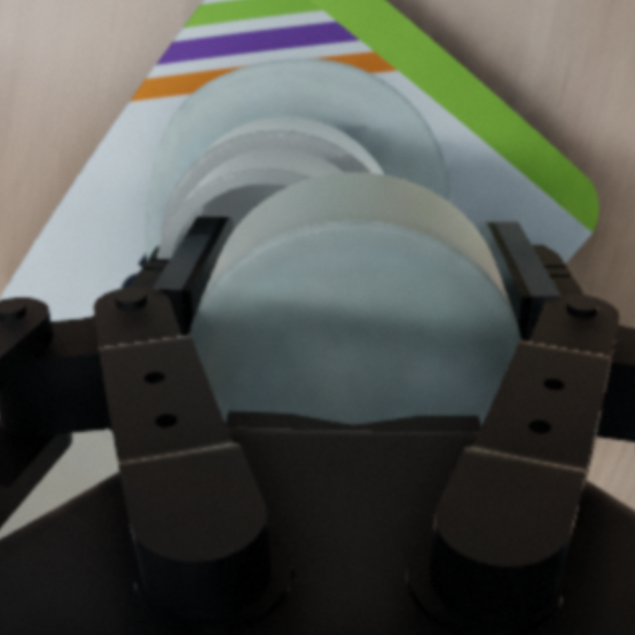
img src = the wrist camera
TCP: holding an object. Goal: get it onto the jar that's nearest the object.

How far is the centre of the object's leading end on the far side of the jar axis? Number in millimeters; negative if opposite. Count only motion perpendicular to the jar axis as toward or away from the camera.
0.5
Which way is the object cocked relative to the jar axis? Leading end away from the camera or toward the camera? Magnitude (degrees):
5.2° toward
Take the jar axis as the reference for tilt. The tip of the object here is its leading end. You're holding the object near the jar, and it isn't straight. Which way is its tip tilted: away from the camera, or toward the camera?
toward
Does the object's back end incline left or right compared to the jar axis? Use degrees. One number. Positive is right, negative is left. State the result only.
0.8
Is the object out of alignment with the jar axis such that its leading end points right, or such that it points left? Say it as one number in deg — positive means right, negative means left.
-0.8
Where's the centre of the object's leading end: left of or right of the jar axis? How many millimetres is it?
16.8 mm right
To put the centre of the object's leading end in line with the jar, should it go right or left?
left
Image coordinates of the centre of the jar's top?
(268, 282)
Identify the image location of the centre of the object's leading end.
(356, 311)
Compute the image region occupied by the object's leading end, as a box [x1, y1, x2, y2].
[211, 172, 500, 427]
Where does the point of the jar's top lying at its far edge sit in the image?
(254, 384)
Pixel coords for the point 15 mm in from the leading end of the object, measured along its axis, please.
(355, 354)
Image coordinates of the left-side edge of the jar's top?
(154, 261)
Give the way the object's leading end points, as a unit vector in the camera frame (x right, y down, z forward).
[-0.01, -0.32, 0.95]
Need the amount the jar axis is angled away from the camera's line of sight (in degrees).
22.1
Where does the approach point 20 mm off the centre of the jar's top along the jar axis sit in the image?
(254, 326)
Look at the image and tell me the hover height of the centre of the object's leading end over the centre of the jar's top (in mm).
5.3
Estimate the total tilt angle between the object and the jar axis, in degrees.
5.3
